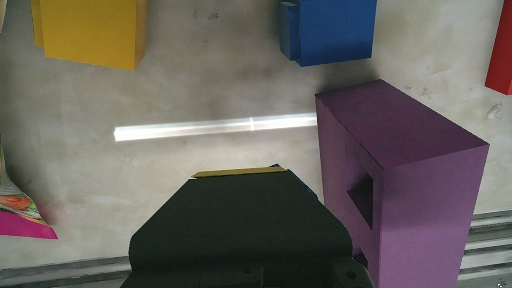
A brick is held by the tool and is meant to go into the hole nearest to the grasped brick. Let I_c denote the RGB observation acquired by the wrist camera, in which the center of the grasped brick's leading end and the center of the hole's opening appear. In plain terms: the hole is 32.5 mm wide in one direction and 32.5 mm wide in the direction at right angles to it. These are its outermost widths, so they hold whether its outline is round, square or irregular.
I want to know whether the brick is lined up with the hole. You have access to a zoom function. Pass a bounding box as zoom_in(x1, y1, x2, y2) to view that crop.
zoom_in(230, 118, 400, 288)
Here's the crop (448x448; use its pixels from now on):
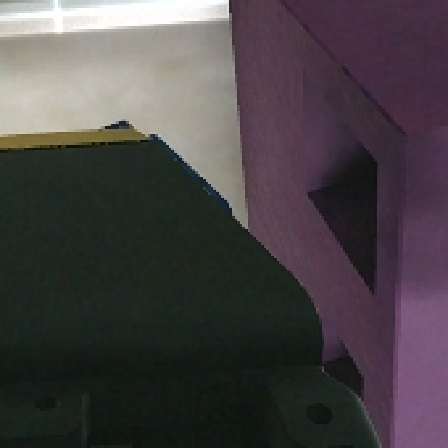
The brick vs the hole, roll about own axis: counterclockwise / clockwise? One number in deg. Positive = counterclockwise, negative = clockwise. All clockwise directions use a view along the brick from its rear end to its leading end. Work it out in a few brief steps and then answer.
Across its leading end, its midline runs from (146, 176) to (228, 259)
Matched to the hole, that would run from (146, 182) to (228, 252)
So it's rolled about 7° clockwise
Final answer: -7
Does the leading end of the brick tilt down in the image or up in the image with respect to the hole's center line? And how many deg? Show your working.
Leading end at (185, 215)
10 mm back along its center line: (144, 233)
If it were straight, that would be at (136, 226)
The difference has a component of 8.2 px down in the image
At about 5.17 px/mm, that's 8.2 / 5.17 = 1.6 mm
Its rear end leans asin(1.6 / 10) = 9° that way, so its leading end points up in the image
Final answer: up, 9°
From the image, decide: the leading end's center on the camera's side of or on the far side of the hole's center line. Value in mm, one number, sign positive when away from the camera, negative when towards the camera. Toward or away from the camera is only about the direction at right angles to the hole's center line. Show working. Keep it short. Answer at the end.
Leading end at (185, 215), hole at (337, 180)
Gap along the axis ≈ 30.2 mm
Pushed straight in, it lands at (329, 180)
Its miss has a component of 7.7 px away from the camera
Scale that way ≈ 1.6 px/mm
Offset = 7.7 / 1.6 = 4.8 mm
Final answer: 4.8
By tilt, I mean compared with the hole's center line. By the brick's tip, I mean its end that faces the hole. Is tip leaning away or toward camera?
away
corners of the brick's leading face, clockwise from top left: (150, 127), (236, 207), (220, 305), (143, 221)
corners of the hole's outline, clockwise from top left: (302, 70), (377, 163), (375, 298), (306, 193)
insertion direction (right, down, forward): [0.97, -0.22, 0.04]
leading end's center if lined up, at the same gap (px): (188, 215)
